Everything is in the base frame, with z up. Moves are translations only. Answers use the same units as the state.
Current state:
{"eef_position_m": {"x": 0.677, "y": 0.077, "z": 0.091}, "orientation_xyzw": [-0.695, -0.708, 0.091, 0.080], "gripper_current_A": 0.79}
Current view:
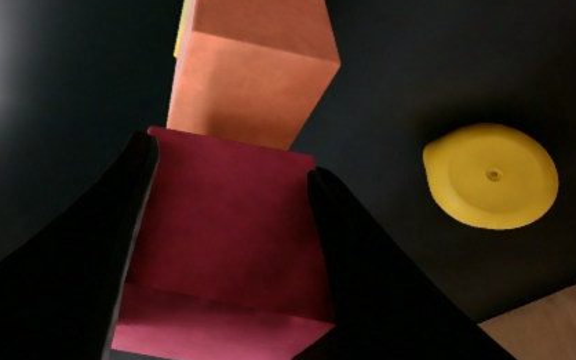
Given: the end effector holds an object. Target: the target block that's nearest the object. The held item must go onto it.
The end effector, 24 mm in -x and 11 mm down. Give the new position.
{"x": 0.653, "y": 0.077, "z": 0.080}

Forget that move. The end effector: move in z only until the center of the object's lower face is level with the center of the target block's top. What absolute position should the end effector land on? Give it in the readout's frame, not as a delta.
{"x": 0.677, "y": 0.077, "z": 0.073}

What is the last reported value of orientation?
[-0.695, -0.708, 0.091, 0.080]
